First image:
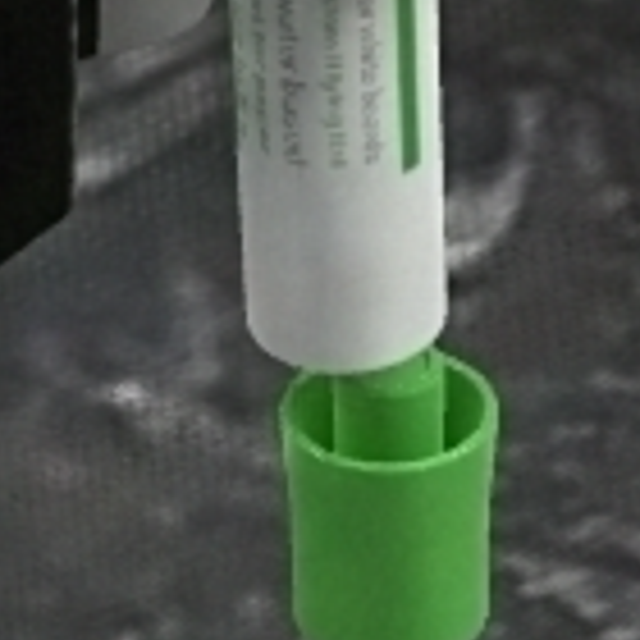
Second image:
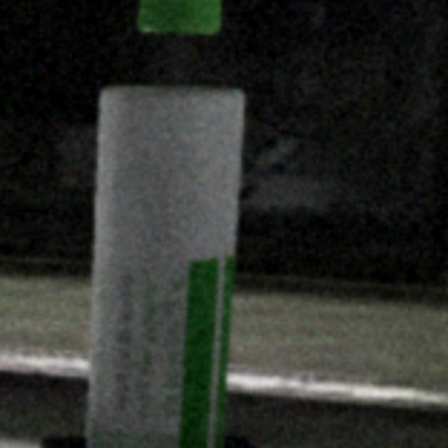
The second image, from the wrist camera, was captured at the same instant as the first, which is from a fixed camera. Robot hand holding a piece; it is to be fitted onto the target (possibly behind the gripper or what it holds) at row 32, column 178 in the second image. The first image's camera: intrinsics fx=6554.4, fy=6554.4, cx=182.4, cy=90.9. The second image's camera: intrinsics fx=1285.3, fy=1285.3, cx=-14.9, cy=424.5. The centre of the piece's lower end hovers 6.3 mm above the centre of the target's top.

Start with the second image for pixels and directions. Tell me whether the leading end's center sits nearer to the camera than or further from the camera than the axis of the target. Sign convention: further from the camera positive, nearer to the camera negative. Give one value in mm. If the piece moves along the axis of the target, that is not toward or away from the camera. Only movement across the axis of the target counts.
-4

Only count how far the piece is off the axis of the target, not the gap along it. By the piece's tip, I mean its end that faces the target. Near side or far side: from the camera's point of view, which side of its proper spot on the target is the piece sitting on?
Near side

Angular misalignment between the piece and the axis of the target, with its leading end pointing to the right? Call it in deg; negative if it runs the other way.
-1

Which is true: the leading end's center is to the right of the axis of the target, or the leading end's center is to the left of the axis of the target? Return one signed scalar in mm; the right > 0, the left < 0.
0

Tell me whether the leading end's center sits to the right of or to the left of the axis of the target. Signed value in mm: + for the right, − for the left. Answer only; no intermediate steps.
0
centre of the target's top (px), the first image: (388, 361)
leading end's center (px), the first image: (346, 320)
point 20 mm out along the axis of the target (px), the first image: (384, 166)
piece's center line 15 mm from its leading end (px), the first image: (340, 172)
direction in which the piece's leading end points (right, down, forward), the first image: [0.05, 0.84, 0.54]
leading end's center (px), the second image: (172, 88)
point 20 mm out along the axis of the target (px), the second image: (167, 200)
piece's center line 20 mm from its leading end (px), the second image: (163, 257)
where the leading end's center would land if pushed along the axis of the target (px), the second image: (176, 32)
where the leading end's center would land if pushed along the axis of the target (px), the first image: (348, 381)
